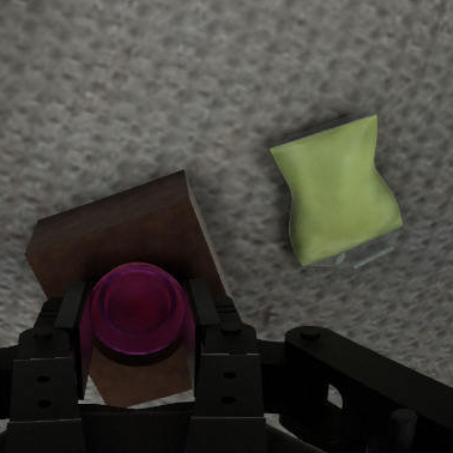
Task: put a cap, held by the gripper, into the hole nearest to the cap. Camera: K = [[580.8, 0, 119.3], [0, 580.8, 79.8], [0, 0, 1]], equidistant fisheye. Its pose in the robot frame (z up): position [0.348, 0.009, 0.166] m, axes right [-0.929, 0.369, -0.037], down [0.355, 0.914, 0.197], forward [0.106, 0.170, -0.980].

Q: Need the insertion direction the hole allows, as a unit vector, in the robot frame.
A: [0.00, 0.00, -1.00]

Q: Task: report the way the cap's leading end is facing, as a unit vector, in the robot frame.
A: [0.07, 0.14, -0.99]

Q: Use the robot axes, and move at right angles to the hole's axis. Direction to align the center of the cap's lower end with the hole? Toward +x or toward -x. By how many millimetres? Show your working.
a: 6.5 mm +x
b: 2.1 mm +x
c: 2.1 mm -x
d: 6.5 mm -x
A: Move to the right ≈ 0.1 mm, along [-0.93, 0.37, 0.00]
Move away from the viewer ≈ 17.8 mm, along [0.37, 0.93, 0.00]
x: 0.1 × -0.93 + 17.8 × 0.37 = 6.5 mm
Answer: a

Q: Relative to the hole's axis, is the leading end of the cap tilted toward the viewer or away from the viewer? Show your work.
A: Leading end at [137, 298]
10 mm back along its center line: [137, 311]
If it were straight, that would be at [137, 316]
The difference has a component of 4.3 px toward the viewer
At about 2.69 px/mm, that's 4.3 / 2.69 = 1.6 mm
Its back end leans asin(1.6 / 10) = 9° that way, so its leading end points away from the viewer
Answer: Away

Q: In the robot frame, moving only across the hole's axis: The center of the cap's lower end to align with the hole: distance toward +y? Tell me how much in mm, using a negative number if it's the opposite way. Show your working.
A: Move to the right ≈ 0.1 mm, along [-0.93, 0.37, 0.00]
Move away from the viewer ≈ 17.8 mm, along [0.37, 0.93, 0.00]
y: 0.1 × 0.37 + 17.8 × 0.93 = 16.6 mm
Answer: +16.6

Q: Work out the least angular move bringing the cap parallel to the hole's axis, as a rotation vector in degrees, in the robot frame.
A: [-8, 4, 0]

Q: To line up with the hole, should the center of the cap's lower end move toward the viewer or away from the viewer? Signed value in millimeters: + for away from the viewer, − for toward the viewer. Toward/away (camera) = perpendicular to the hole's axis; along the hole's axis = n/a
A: +17.8

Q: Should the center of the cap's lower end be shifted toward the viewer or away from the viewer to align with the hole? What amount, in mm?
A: 17.8 mm away

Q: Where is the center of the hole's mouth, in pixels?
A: [137, 330]

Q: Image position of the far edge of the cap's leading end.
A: [137, 334]

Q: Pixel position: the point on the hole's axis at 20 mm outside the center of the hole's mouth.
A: [136, 367]

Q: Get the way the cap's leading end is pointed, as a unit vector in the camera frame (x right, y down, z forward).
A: [0.03, -0.04, 1.00]

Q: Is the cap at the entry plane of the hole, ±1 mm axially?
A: No

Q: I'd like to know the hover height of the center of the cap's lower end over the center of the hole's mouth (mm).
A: 6.8

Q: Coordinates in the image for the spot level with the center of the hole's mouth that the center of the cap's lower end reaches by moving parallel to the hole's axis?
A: [137, 287]

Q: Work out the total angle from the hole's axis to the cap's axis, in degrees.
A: 9
